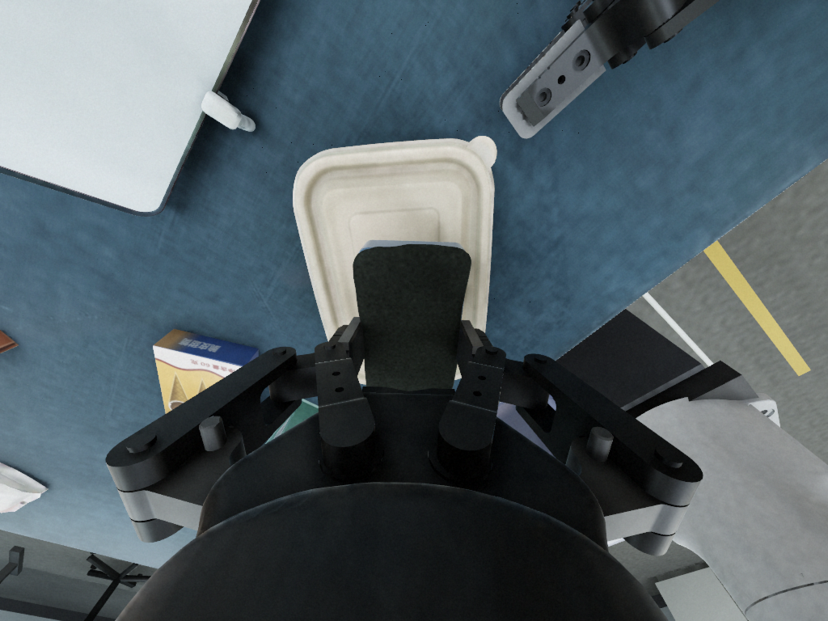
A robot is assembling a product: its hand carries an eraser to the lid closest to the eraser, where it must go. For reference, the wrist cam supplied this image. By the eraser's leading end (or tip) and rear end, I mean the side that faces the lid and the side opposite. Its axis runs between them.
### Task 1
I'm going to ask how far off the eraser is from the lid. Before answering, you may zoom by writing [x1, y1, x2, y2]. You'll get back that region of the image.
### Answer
[290, 130, 600, 440]
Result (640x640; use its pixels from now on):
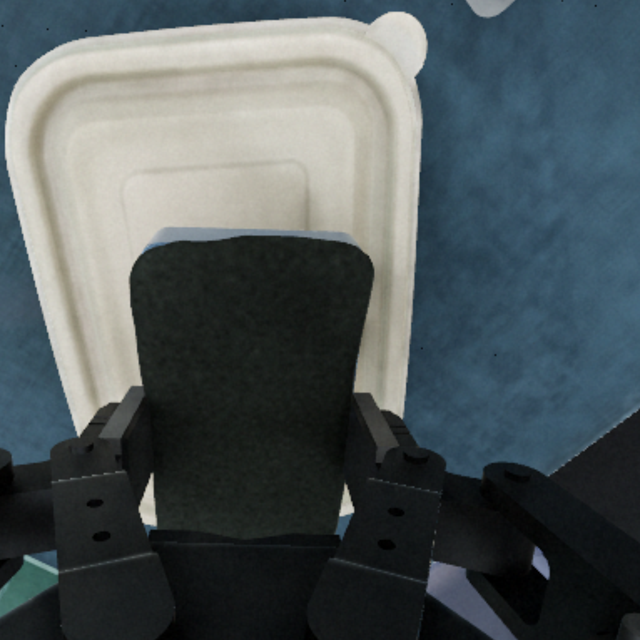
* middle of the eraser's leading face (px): [250, 404]
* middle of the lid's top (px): [227, 341]
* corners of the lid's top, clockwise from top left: [114, 171], [307, 159], [312, 470], [168, 475]
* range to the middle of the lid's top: 19.3 cm
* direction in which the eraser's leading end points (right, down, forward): [0.00, -0.50, 0.87]
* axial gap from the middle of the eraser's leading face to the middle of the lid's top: 30.7 mm
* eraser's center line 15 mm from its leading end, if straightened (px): [248, 433]
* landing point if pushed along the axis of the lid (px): [252, 357]
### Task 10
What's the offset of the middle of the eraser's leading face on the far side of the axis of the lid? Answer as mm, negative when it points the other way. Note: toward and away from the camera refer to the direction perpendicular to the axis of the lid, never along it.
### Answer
5.1
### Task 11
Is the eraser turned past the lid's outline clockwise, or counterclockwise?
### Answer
clockwise
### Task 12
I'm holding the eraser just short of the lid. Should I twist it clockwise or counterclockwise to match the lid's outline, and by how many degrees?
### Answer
Counterclockwise, 5 degrees.
